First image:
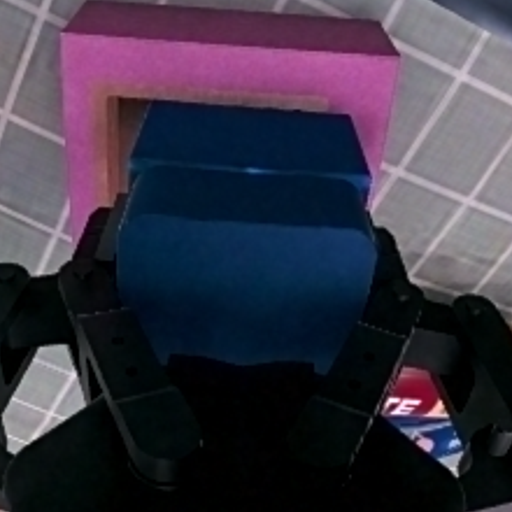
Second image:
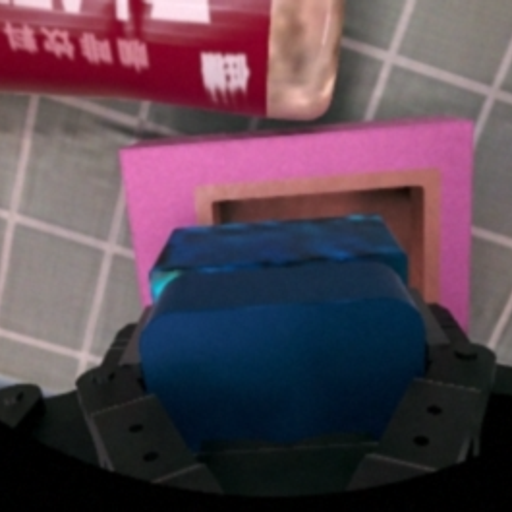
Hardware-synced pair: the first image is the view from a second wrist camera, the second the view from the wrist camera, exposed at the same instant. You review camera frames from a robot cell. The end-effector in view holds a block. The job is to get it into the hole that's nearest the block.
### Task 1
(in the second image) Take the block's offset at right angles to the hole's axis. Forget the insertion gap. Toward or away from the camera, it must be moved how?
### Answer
Toward the camera
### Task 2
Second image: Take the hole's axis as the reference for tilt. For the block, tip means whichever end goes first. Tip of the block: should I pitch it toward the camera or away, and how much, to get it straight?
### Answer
Away, 3°
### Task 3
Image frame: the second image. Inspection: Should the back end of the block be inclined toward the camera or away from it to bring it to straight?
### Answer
The back end should be inclined 3° toward the camera.
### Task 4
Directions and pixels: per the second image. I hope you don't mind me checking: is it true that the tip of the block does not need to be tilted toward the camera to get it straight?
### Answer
Yes
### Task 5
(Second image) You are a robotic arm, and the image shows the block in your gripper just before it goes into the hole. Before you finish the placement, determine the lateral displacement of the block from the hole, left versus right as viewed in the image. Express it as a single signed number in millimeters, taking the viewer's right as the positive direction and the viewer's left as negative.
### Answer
-13.5 mm
